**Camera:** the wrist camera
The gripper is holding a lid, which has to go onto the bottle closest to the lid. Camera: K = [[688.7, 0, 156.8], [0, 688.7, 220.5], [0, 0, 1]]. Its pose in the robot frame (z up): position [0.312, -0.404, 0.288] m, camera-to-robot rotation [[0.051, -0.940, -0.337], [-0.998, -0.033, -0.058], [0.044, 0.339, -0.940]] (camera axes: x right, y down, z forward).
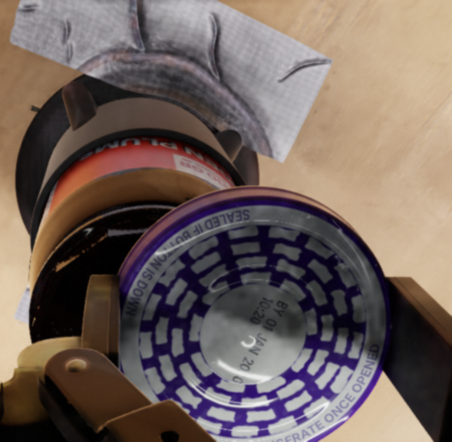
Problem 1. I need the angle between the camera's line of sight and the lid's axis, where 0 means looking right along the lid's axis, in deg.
25°
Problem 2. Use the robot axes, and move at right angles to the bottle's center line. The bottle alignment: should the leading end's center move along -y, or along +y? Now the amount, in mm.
+y, 22.1 mm
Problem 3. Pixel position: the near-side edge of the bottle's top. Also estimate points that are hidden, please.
(127, 231)
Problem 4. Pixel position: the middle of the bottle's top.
(152, 340)
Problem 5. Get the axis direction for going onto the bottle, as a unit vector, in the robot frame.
[0.00, 0.00, -1.00]
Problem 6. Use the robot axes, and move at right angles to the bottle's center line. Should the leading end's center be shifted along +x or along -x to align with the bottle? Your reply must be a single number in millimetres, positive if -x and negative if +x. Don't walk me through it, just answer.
9.3
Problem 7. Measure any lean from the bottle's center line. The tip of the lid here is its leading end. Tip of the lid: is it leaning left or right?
Left.
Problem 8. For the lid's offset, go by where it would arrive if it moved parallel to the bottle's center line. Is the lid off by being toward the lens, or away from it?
Toward the lens, 3.6 mm.
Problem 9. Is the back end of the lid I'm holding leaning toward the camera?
Yes.
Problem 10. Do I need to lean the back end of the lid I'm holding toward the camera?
No.
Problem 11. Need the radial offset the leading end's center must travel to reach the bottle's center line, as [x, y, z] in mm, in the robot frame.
[-9.3, 22.1, 0.0]
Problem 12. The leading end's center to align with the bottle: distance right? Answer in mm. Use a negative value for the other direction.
-23.7
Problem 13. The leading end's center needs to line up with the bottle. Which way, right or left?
left
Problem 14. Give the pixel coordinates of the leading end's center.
(247, 321)
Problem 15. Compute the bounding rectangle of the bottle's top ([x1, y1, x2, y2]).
[33, 230, 268, 438]
